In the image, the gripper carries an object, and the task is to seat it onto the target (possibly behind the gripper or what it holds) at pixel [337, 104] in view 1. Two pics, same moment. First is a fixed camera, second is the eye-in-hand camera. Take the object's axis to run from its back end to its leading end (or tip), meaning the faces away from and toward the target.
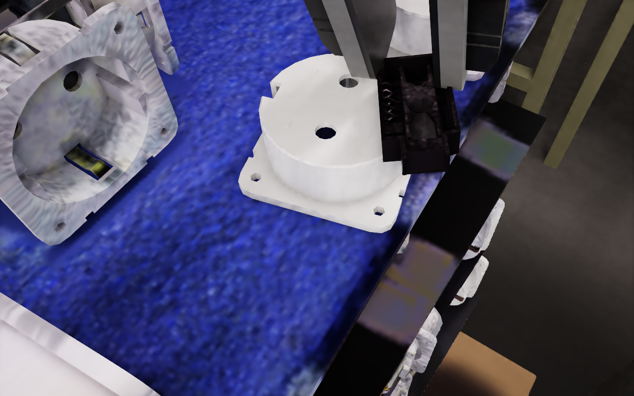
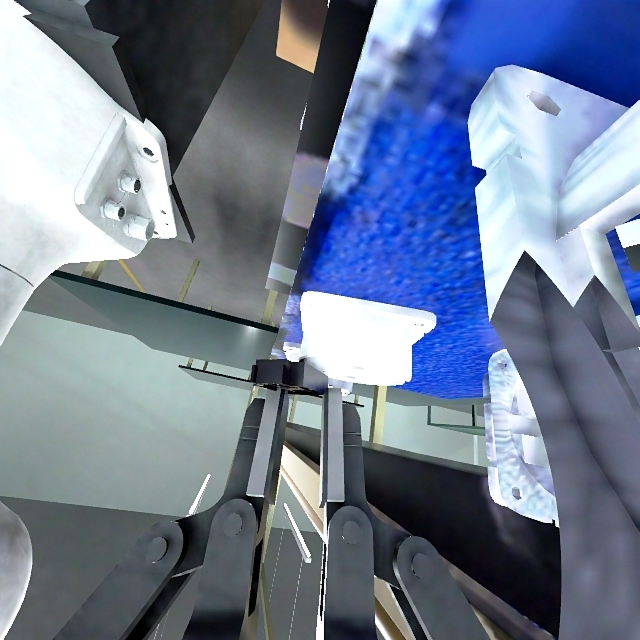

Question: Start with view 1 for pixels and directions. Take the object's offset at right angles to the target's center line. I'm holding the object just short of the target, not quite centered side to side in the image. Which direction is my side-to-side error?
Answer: Rightward.
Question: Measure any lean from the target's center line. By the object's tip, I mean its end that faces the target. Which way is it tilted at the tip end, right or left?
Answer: right
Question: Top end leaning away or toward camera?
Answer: away
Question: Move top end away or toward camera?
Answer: toward
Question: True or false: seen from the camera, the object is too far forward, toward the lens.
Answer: True
